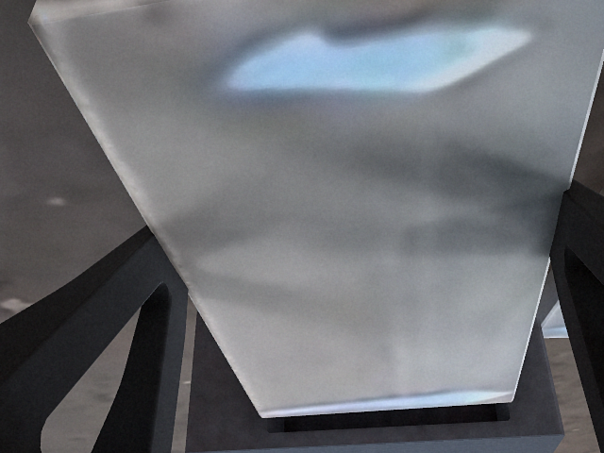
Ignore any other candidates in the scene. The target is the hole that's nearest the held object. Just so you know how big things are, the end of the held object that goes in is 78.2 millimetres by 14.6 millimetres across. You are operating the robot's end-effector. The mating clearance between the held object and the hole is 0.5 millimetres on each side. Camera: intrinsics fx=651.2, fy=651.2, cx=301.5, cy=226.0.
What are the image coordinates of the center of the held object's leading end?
(380, 389)
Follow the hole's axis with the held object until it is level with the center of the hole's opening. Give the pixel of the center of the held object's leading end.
(383, 401)
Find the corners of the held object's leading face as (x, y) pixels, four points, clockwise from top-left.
(262, 375), (502, 359), (511, 404), (260, 419)
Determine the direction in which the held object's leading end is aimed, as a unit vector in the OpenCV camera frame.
[0.17, 0.58, 0.80]
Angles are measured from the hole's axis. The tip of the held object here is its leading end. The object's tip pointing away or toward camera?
toward
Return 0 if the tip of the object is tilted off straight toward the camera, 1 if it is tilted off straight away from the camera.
0
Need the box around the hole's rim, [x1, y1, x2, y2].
[266, 373, 510, 433]
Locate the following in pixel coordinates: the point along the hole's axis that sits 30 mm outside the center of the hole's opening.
(377, 373)
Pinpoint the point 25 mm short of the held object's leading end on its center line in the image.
(374, 356)
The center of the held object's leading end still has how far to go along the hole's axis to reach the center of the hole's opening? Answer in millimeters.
13.2 mm
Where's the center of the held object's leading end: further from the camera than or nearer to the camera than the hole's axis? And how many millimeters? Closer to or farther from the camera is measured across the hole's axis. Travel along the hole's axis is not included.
0.5 mm further
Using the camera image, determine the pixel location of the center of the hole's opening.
(383, 403)
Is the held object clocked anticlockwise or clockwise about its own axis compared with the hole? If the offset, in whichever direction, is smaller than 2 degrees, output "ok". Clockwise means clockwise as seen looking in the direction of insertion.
ok
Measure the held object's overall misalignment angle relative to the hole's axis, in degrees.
4
